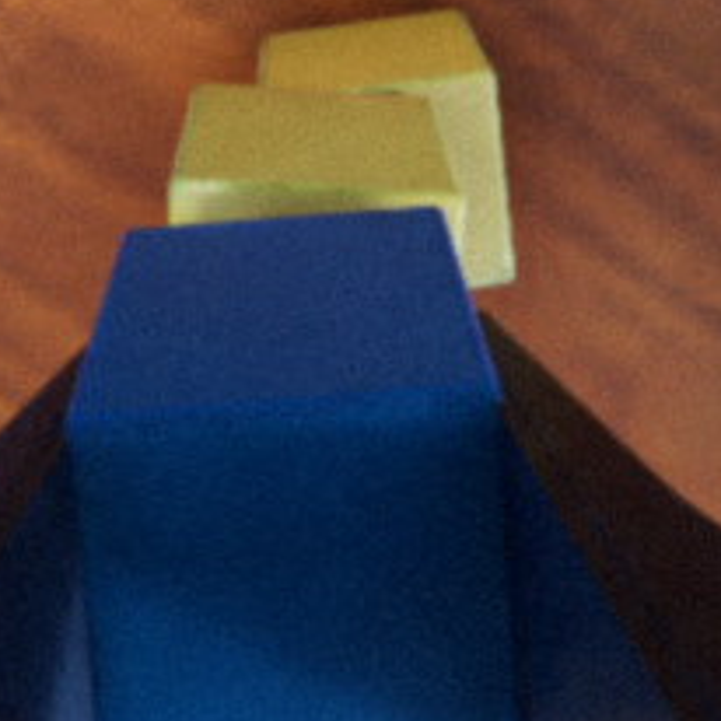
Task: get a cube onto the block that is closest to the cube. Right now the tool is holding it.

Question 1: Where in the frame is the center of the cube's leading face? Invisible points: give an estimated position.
(294, 364)

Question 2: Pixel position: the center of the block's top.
(312, 330)

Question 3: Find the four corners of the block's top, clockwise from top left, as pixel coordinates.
(167, 180), (468, 188), (447, 470), (162, 466)

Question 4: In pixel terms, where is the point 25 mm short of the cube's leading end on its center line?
(296, 557)

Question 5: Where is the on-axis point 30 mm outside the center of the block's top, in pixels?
(320, 547)

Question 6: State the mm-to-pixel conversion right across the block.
10.1

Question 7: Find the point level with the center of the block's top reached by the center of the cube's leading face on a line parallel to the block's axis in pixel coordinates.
(293, 314)

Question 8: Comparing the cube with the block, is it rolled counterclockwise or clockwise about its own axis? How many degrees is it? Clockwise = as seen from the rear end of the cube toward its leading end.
Counterclockwise, 6 deg

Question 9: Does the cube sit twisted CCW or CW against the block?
It sits twisted 6° CCW.

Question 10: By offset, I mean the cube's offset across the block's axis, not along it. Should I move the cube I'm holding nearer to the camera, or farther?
I should move it farther.

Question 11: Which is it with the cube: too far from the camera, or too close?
Too close to the camera, 1.8 mm.
